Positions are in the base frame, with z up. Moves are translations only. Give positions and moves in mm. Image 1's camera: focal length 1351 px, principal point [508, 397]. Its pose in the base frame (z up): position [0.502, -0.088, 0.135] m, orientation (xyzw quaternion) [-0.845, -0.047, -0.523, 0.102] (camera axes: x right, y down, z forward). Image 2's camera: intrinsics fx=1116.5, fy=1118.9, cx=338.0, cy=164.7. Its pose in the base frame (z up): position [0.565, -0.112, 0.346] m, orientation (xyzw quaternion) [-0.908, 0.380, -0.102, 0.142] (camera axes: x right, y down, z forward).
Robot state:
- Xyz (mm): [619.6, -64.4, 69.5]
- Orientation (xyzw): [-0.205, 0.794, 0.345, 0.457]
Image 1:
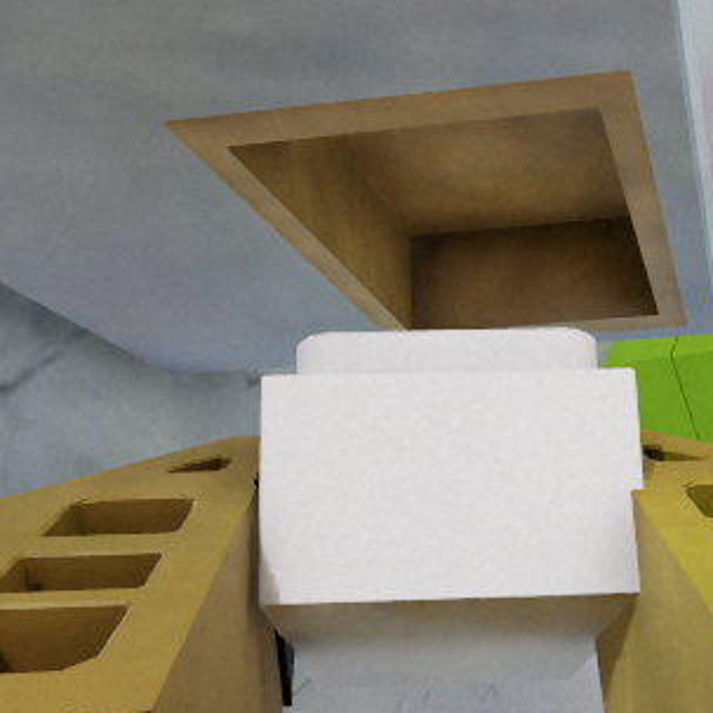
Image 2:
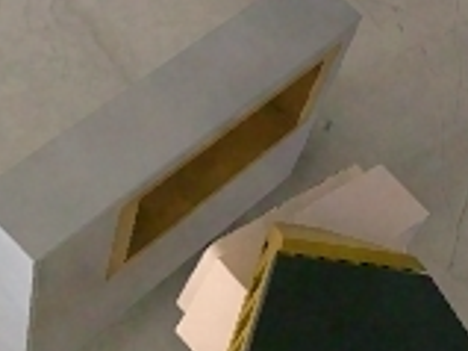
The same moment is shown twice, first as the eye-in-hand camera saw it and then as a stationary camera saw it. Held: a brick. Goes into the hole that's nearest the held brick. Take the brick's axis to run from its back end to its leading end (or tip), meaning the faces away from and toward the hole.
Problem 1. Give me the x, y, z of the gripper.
[619.6, -64.4, 69.5]
